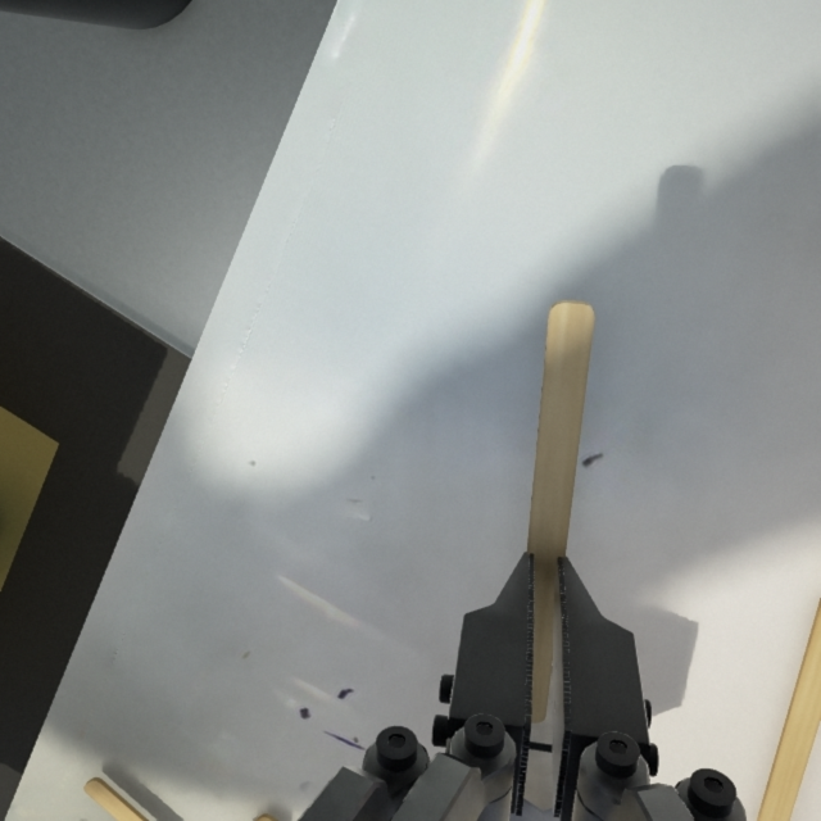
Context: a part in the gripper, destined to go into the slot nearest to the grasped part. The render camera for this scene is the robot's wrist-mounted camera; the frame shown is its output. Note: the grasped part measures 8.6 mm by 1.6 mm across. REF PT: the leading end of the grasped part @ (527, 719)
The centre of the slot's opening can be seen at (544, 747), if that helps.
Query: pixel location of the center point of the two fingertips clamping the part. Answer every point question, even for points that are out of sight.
(544, 555)
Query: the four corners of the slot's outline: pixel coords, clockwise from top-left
(526, 741), (562, 746), (562, 753), (525, 748)
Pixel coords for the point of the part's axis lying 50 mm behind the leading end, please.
(544, 565)
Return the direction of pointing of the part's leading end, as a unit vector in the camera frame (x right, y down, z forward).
[-0.01, 0.89, 0.46]
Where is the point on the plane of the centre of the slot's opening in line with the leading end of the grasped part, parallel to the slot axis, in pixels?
(525, 742)
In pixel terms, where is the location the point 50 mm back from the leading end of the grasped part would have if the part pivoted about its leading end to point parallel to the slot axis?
(547, 553)
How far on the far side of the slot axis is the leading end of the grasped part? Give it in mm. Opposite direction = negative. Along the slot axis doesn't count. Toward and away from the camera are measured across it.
0.3
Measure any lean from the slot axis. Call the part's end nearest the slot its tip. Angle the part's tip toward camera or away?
toward
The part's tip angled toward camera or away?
away
